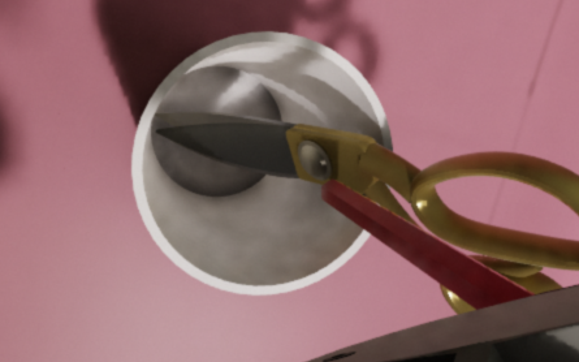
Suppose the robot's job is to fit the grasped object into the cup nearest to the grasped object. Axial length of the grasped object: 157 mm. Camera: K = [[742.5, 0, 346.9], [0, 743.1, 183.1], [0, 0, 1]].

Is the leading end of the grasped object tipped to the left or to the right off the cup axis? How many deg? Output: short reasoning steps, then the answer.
Leading end at (332, 191)
50 mm back along its center line: (385, 225)
If it were straight, that would be at (388, 226)
The difference has a component of 3.0 px to the left
At about 3.63 px/mm, that's 3.0 / 3.63 = 0.8 mm
Its tail end leans asin(0.8 / 50) = 1° that way, so its leading end points to the right
Answer: Right, 1°
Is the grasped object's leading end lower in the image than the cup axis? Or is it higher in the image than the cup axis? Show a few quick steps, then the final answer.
Leading end at (332, 191), cup at (269, 166)
Gap along the axis ≈ 0.9 mm
Pushed straight in, it lands at (332, 191)
Its miss has a component of 27.9 px toward the bottom of the picture
Scale that way ≈ 3.1 px/mm
Offset = 27.9 / 3.1 = 9.0 mm
Answer: Lower
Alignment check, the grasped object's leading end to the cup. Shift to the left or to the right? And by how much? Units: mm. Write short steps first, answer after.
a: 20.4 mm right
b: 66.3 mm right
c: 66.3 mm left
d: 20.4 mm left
Leading end at (332, 191), cup at (269, 166)
Gap along the axis ≈ 0.9 mm
Pushed straight in, it lands at (332, 191)
Its miss has a component of 62.4 px to the right
Scale that way ≈ 3.06 px/mm
Offset = 62.4 / 3.06 = 20.4 mm
Answer: d
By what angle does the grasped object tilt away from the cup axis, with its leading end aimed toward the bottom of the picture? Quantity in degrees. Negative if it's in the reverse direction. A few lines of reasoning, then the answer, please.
Leading end at (332, 191)
50 mm back along its center line: (385, 225)
If it were straight, that would be at (388, 226)
The difference has a component of 1.5 px toward the top of the picture
At about 3.76 px/mm, that's 1.5 / 3.76 = 0.4 mm
Its tail end leans asin(0.4 / 50) = 0° that way
Answer: 0
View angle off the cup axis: 15°
